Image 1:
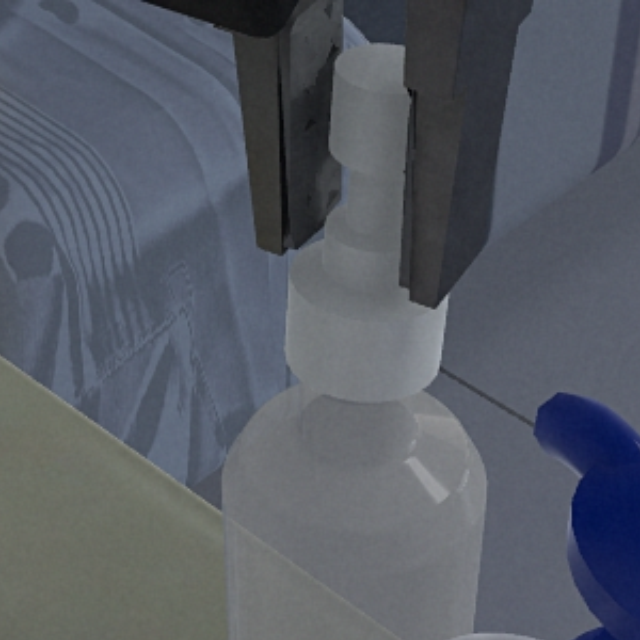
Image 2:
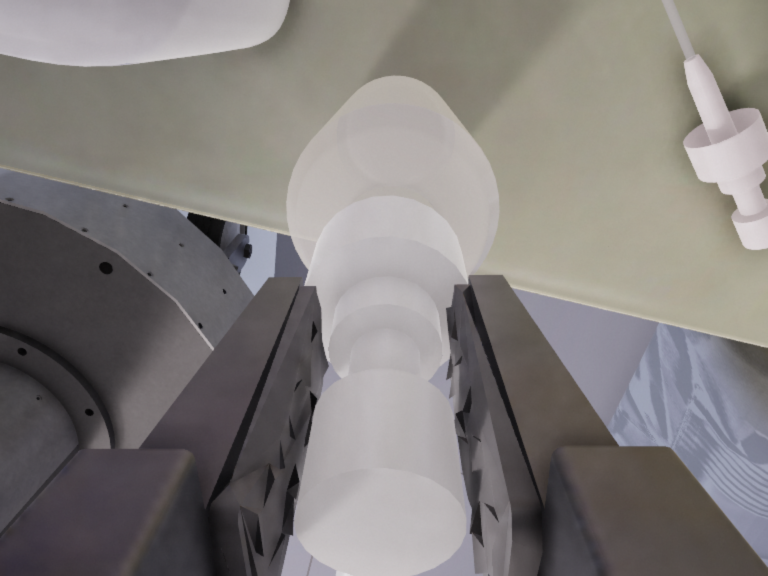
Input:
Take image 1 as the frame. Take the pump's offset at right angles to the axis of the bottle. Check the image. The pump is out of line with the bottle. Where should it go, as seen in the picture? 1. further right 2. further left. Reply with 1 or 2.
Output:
2
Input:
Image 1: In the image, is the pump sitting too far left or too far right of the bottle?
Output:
Right
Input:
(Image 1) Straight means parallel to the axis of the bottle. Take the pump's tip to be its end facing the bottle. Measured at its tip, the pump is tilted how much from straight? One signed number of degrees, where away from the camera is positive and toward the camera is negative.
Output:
-8°
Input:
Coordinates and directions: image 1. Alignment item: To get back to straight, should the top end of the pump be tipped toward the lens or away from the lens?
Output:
The top end should be tipped 8° toward the lens.
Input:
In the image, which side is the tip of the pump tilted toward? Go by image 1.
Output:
Left
